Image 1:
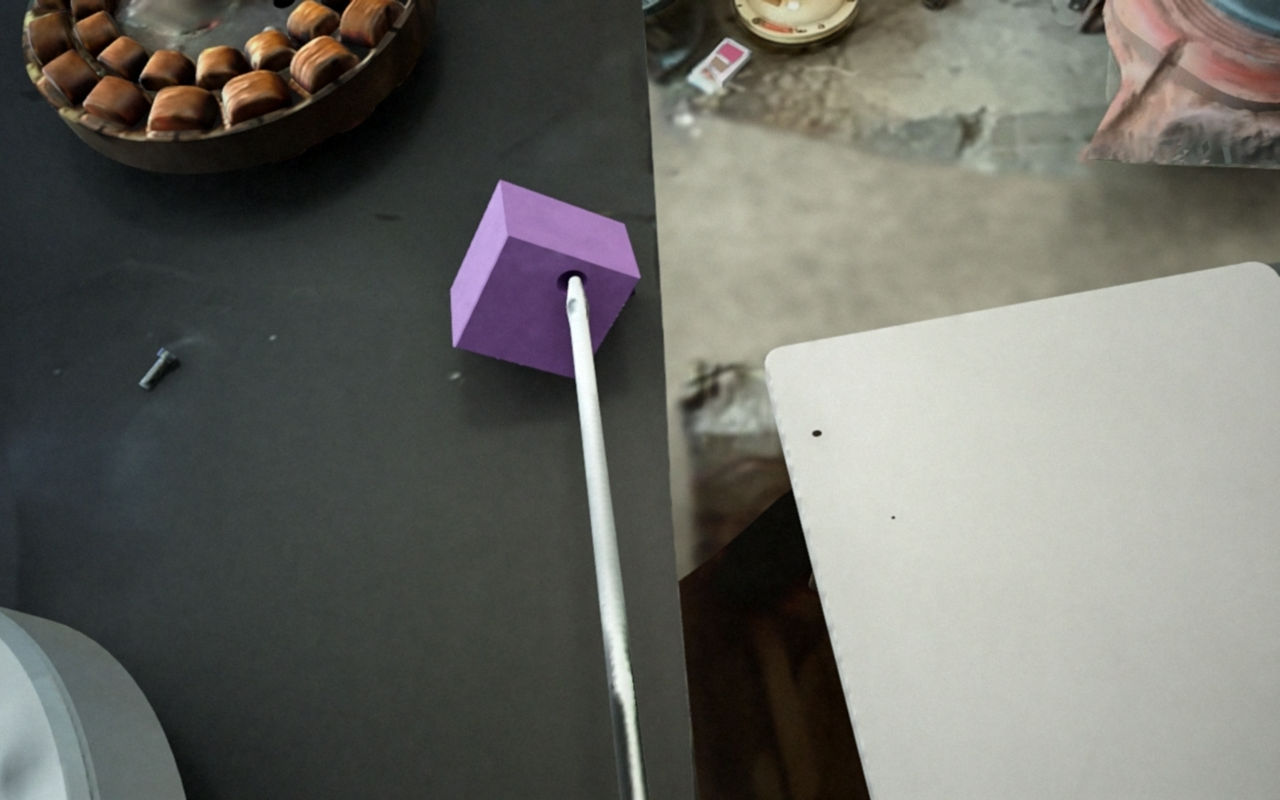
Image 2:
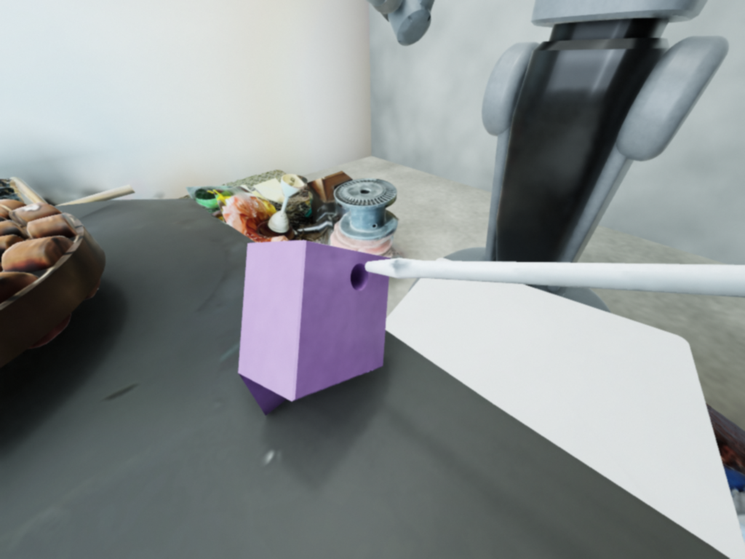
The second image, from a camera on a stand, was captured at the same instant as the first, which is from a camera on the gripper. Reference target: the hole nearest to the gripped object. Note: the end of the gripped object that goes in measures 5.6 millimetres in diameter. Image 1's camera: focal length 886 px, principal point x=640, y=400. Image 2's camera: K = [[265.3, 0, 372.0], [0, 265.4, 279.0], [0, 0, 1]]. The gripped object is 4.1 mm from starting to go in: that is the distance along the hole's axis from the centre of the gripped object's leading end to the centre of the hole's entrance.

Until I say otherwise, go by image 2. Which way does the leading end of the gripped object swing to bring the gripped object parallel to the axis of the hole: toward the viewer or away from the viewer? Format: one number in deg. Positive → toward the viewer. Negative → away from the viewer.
4
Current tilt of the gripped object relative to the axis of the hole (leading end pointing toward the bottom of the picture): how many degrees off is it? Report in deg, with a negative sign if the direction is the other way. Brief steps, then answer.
Leading end at x=368, y=266
50 mm back along its center line: x=579, y=272
If it were straight, that would be at x=579, y=273
The difference has a component of 0.1 px toward the bottom of the picture
At about 5.5 px/mm, that's 0.1 / 5.5 = 0.0 mm
Its tail end leans asin(0.0 / 50) = 0° that way
=> 0
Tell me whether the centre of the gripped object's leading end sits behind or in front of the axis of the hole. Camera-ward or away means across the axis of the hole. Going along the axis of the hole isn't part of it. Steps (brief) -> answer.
Image 2: leading end at x=368, y=266, hole at x=359, y=277
Image 1: leading end at x=575, y=281, hole at x=572, y=283
Let g be the gap along the axis, d the offset away from image 2's camera, and s the offset downward in image 2
s ≈ -3.3 mm
In image 2 it looks 2.3 mm out along the axis: 0.77 g + 0.64 d + 0.02 s = 2.3
In image 1 it looks 0.8 mm across the axis (right is positive): 0.85 d - 0.53 s = 0.8
Solving: g = 4.0 mm, d = -1.1 mm
=> In front
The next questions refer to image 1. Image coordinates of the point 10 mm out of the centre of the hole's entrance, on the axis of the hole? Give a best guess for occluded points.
x=577, y=305
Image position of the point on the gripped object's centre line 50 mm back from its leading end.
x=590, y=409
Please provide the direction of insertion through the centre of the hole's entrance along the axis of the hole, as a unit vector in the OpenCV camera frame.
[-0.18, -0.68, 0.71]
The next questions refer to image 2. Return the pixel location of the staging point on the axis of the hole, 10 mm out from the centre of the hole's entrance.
x=386, y=278
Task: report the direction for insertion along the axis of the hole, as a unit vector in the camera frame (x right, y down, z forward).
[-0.80, -0.05, 0.60]
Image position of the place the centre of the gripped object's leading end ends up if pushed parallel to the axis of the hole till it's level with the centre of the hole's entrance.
x=357, y=266
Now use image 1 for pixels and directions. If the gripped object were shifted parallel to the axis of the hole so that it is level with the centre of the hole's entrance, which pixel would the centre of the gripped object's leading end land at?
x=573, y=272
